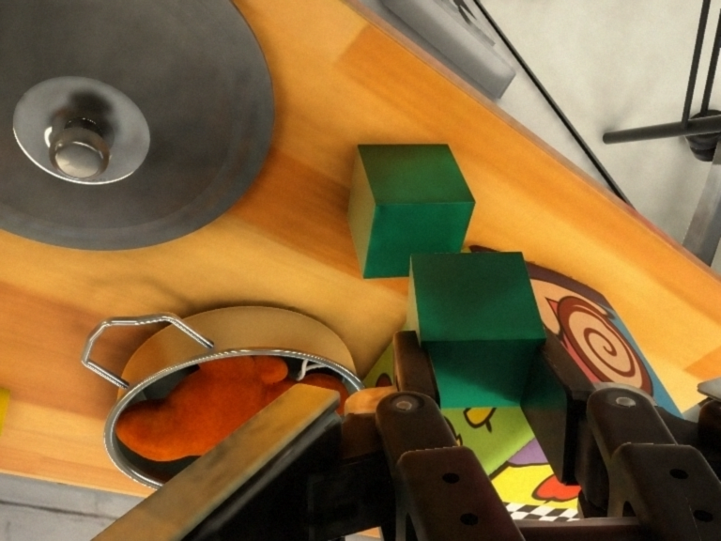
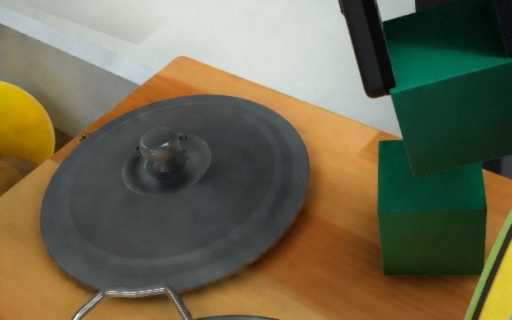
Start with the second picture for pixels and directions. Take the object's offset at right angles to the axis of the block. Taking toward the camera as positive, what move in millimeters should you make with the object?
-1.0 mm

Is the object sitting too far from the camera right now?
No

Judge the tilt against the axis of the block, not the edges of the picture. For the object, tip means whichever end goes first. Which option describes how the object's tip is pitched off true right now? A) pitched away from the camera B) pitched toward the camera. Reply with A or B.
A

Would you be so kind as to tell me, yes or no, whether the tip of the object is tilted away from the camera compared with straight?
Yes

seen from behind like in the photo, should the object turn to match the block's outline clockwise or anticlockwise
clockwise

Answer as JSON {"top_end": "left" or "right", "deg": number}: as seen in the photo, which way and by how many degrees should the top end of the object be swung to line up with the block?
{"top_end": "right", "deg": 9}

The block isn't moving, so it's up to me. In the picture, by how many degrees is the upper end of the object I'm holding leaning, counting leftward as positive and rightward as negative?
9°

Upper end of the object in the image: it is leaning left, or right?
left

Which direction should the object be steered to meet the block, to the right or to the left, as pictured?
It should be steered to the left.

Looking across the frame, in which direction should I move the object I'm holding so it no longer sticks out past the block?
To the left.

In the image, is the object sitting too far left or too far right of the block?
Right
